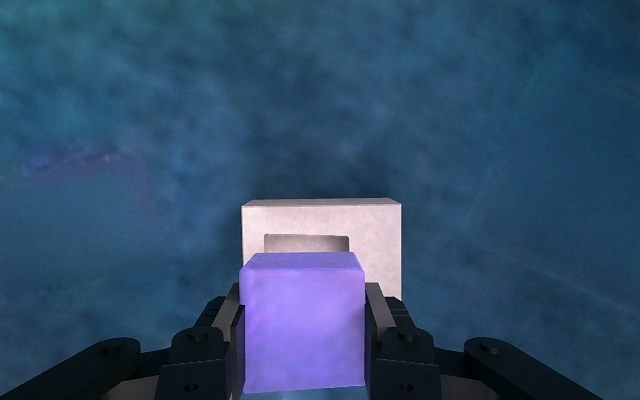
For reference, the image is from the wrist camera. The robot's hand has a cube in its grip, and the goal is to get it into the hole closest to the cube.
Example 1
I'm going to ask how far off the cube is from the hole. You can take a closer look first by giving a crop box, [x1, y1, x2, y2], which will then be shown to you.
[180, 140, 430, 390]
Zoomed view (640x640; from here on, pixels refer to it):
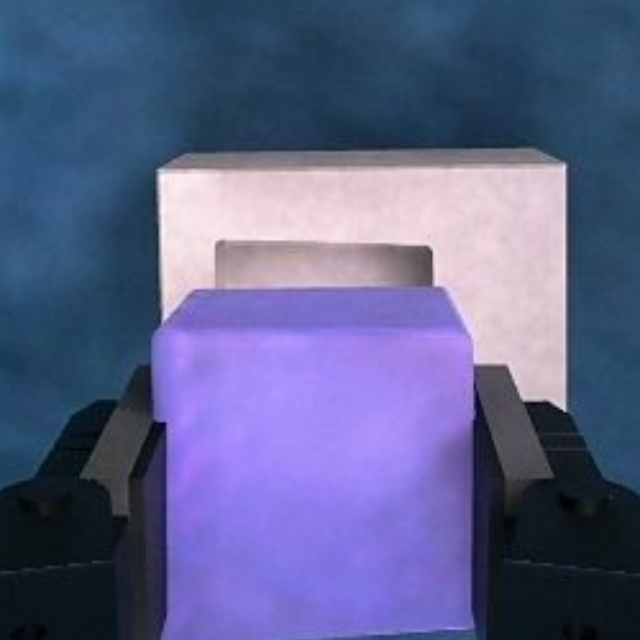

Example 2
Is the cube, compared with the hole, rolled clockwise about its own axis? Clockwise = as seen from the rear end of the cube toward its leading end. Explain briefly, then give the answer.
Across its leading end, its midline runs from (191, 412) to (454, 399)
Matched to the hole, that would run from (191, 408) to (454, 403)
So it's rolled about 2° anticlockwise
Answer: No

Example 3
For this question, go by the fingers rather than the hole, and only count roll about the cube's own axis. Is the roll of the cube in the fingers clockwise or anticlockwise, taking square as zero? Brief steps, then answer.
Across its leading end, its midline runs from (191, 412) to (454, 399)
Square in the fingers, that would run from (191, 406) to (454, 406)
So it's rolled about 3° anticlockwise
Answer: Anticlockwise

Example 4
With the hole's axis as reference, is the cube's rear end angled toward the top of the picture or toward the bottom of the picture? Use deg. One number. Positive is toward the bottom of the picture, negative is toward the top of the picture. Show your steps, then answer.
Leading end at (323, 406)
30 mm back along its center line: (319, 473)
If it were straight, that would be at (317, 481)
The difference has a component of 7.9 px toward the top of the picture
At about 8.22 px/mm, that's 7.9 / 8.22 = 1.0 mm
Its rear end leans asin(1.0 / 30) = 2° that way, so its leading end points toward the bottom of the picture
Answer: -2

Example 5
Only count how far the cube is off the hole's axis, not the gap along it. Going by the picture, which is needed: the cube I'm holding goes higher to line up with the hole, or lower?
lower

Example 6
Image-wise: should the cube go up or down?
Down

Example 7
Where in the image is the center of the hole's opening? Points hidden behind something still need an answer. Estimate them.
(324, 345)

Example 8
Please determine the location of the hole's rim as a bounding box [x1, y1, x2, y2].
[210, 237, 437, 452]

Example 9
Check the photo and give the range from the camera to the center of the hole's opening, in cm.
22.9 cm

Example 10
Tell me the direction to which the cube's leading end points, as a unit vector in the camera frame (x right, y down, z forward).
[-0.01, -0.05, 1.00]

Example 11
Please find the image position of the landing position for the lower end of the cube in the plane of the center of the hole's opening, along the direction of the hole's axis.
(330, 317)

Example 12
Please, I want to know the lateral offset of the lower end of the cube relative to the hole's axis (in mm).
5.7 mm
